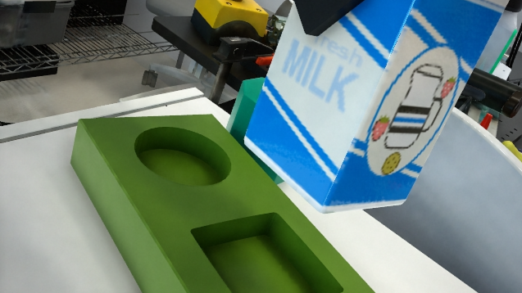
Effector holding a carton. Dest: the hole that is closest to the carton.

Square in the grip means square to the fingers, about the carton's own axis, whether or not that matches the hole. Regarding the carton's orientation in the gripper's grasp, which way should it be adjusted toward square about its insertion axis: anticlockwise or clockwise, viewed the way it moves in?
Anticlockwise

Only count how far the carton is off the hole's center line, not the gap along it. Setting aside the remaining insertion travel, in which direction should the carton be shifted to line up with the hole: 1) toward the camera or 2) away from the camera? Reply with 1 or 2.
1

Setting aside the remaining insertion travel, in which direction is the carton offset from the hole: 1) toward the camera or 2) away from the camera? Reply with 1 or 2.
2

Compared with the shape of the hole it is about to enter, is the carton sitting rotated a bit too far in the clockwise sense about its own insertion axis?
Yes

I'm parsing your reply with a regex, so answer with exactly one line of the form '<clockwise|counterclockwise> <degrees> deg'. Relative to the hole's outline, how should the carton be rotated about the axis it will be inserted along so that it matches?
counterclockwise 2 deg

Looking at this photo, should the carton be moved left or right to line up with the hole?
It should be moved left.

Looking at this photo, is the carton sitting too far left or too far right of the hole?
It's sitting too far right.

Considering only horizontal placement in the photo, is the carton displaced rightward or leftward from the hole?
It's displaced rightward.

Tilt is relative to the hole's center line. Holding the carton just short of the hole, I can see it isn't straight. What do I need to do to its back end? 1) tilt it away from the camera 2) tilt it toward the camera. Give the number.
2

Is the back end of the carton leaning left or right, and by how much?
Left, 2°

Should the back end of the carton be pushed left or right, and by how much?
Right, 2°
